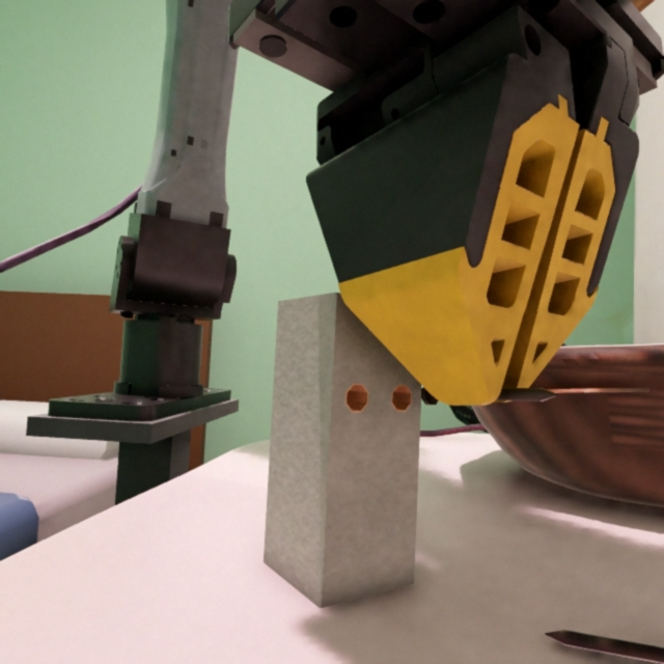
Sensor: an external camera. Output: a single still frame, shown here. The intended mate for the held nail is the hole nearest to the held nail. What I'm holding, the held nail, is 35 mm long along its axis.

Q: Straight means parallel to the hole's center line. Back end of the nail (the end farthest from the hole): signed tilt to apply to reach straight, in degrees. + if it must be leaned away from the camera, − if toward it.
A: -5°

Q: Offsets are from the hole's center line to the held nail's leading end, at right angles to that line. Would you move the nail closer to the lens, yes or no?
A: Yes

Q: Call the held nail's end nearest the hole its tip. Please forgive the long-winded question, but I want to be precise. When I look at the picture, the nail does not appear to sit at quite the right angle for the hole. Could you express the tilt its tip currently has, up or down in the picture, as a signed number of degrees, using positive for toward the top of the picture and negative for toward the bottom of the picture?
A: -5°

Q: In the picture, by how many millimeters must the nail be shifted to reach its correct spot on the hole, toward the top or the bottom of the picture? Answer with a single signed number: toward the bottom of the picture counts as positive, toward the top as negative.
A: +1.9 mm

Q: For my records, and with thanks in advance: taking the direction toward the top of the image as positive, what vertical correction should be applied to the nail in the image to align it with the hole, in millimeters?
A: -1.9 mm
